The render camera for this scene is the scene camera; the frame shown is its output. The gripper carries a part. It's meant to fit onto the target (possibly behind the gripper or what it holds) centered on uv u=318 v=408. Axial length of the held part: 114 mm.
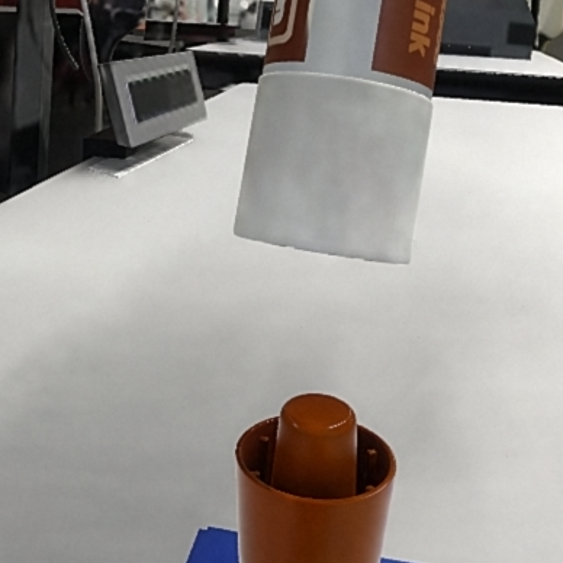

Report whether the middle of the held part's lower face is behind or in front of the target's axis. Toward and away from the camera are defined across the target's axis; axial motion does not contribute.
In front
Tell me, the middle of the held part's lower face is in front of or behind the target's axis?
In front
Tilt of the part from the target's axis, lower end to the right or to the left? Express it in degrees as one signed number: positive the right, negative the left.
-5
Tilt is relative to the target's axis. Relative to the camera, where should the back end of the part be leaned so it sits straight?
Toward the camera
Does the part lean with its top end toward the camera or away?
away
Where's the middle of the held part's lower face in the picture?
[320, 250]
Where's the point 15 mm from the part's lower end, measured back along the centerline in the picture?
[343, 103]
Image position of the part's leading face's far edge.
[319, 246]
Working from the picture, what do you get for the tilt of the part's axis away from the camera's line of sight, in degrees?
88
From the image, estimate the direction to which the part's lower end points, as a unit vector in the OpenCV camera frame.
[-0.16, 0.98, -0.11]
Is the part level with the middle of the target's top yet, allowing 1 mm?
No
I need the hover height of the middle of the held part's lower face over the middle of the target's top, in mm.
22
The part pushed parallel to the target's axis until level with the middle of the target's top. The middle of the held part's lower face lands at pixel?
[306, 452]
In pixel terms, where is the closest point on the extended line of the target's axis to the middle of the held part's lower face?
[331, 224]
